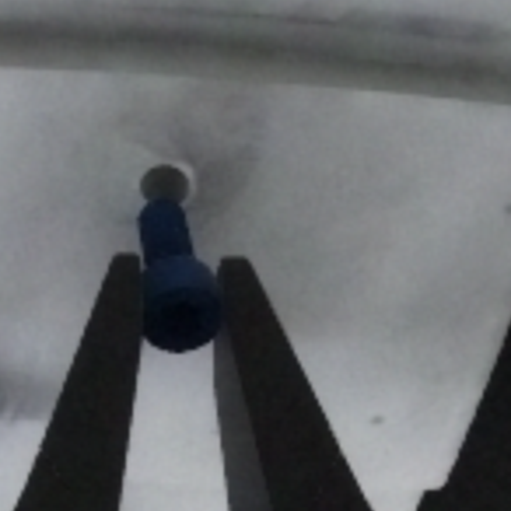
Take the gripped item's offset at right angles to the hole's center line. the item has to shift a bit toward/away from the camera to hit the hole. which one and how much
away, 2.1 mm
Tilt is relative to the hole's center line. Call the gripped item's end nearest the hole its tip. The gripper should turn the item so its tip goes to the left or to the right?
So the tip goes to the right.
